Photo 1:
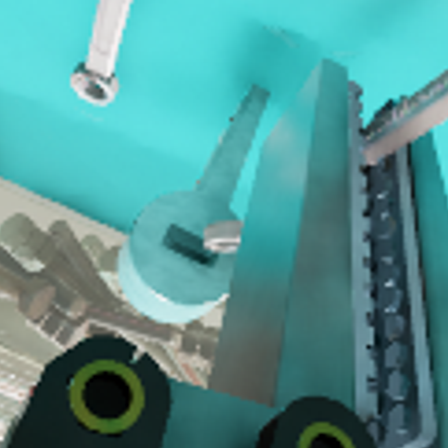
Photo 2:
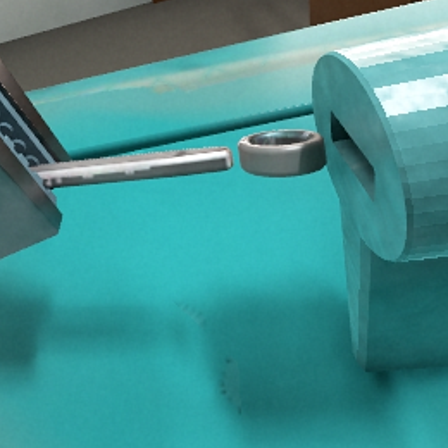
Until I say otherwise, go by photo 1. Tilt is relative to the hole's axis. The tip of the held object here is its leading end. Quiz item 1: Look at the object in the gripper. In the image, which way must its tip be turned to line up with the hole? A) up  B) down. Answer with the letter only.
B
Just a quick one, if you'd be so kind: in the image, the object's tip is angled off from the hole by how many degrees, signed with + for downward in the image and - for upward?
-3°
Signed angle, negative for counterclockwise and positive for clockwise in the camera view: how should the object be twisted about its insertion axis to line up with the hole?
25°
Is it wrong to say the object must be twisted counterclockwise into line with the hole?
Yes
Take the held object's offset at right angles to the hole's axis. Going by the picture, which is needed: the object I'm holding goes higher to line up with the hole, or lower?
lower
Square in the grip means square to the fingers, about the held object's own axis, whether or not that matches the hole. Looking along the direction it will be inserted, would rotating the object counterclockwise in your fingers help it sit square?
No
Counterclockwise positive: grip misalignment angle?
+18°
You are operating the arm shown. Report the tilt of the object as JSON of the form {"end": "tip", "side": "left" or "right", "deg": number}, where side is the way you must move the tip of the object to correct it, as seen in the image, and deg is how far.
{"end": "tip", "side": "right", "deg": 4}
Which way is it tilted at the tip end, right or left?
left
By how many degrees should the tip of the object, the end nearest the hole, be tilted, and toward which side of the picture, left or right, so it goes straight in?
4° to the right
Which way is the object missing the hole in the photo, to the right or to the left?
It's missing it to the right.
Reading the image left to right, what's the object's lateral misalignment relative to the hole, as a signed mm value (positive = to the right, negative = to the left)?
+6.9 mm
